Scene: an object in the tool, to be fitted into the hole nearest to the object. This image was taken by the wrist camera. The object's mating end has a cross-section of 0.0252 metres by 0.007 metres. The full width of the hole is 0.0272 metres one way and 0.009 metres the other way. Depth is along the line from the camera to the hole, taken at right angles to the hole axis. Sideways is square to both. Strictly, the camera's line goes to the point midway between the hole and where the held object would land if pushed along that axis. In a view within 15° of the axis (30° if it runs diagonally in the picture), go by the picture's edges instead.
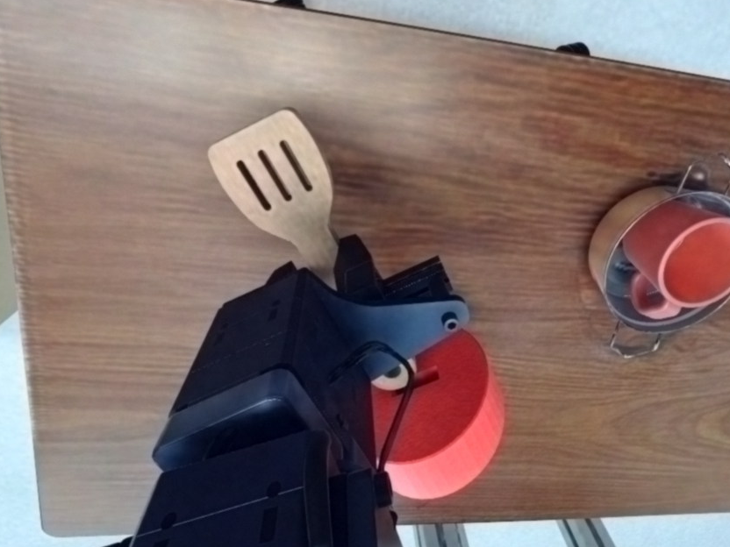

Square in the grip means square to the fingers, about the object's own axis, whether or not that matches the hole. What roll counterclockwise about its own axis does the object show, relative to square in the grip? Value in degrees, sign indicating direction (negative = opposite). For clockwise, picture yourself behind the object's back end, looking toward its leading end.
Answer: -3

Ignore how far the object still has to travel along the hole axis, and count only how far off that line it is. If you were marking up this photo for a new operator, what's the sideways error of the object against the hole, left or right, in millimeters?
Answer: Left, 6.2 mm

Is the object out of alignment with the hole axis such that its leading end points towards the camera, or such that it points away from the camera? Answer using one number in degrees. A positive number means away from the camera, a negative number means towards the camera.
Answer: -1

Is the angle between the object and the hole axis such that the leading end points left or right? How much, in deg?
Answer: right, 1 degree

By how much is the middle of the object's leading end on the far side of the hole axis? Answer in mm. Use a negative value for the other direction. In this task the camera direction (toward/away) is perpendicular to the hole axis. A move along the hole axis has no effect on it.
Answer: -0.2

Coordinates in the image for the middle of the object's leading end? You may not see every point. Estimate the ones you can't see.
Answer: (401, 382)

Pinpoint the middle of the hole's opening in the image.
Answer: (414, 381)

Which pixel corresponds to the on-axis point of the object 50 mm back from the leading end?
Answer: (360, 313)

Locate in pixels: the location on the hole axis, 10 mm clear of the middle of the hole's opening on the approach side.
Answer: (407, 368)

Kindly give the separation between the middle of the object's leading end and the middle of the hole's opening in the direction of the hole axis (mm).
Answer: 4.7 mm

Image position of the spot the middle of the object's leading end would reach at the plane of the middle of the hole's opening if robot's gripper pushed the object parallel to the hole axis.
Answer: (404, 388)

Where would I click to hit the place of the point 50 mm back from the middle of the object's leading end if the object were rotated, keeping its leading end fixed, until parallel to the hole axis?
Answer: (361, 312)
